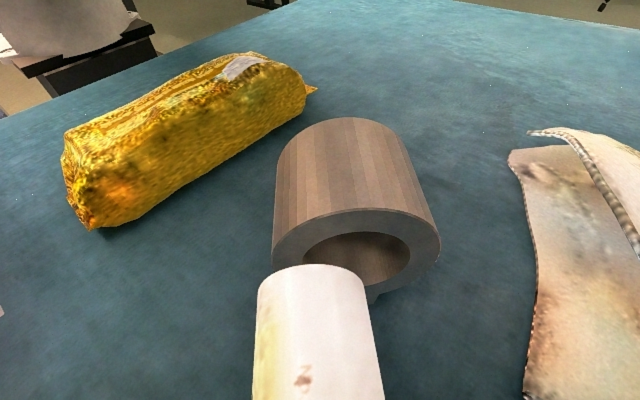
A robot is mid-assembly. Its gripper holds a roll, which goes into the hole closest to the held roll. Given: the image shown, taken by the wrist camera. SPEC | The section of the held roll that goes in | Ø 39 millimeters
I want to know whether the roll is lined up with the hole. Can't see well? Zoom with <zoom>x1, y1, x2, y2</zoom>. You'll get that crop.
<zoom>150, 60, 490, 400</zoom>
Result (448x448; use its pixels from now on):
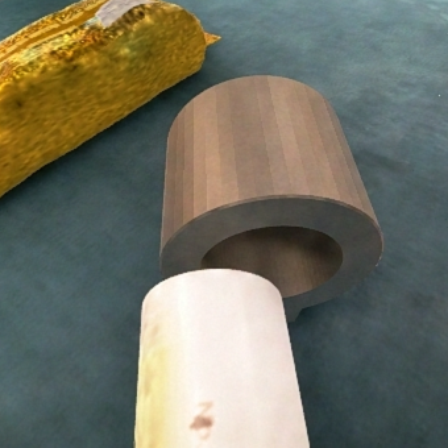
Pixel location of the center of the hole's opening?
(270, 267)
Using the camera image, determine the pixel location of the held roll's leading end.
(212, 300)
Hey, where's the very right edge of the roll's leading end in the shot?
(279, 293)
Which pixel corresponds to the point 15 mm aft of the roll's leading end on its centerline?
(214, 355)
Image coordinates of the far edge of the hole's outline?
(270, 299)
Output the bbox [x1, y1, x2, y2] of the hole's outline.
[199, 225, 343, 300]
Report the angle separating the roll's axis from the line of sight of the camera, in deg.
65
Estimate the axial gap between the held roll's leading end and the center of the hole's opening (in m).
0.0104
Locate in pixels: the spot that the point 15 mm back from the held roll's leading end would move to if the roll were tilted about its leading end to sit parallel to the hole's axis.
(213, 354)
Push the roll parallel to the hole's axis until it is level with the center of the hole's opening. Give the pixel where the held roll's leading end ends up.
(211, 267)
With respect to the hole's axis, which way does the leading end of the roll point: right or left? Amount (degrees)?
1° left
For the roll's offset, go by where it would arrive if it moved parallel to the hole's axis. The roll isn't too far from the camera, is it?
No, it isn't.
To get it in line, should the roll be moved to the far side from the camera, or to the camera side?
To the far side from the camera, 3.2 mm.
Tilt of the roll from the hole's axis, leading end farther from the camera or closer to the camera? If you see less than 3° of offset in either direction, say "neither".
neither
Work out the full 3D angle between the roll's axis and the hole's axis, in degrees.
1
